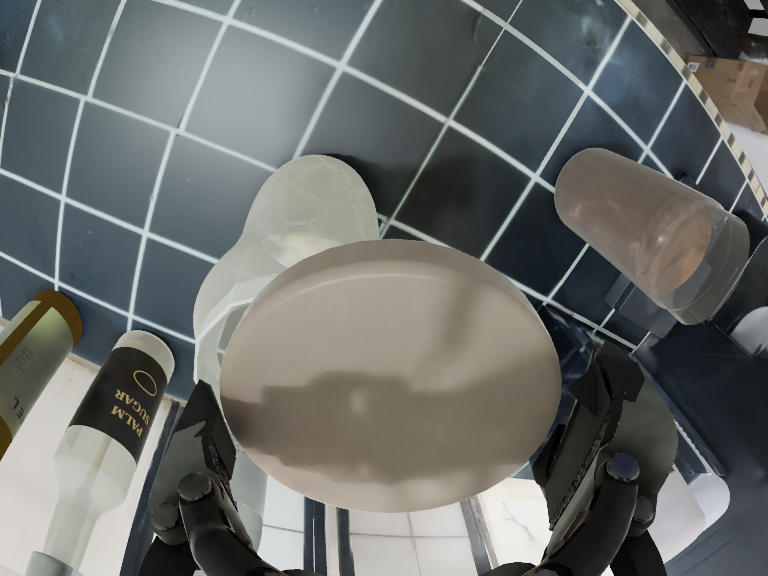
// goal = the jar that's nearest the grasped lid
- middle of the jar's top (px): (295, 383)
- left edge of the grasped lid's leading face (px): (237, 380)
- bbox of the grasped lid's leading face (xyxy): [235, 238, 545, 479]
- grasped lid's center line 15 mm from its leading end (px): (390, 422)
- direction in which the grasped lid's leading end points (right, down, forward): [0.01, -0.45, 0.89]
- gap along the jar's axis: 12 mm
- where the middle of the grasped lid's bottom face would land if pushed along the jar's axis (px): (386, 365)
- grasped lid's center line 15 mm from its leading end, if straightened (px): (396, 423)

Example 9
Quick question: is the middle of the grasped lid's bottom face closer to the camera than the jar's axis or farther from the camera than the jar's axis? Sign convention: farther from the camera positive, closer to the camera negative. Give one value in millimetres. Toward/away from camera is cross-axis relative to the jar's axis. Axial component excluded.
-7

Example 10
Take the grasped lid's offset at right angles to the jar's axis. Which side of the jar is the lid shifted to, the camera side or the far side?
The camera side, 7 mm.

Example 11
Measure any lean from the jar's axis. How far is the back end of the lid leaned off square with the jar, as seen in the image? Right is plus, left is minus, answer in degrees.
-7°

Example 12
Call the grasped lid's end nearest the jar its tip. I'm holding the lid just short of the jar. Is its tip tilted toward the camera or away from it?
Away from the camera.
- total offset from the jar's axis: 34 mm
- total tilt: 8°
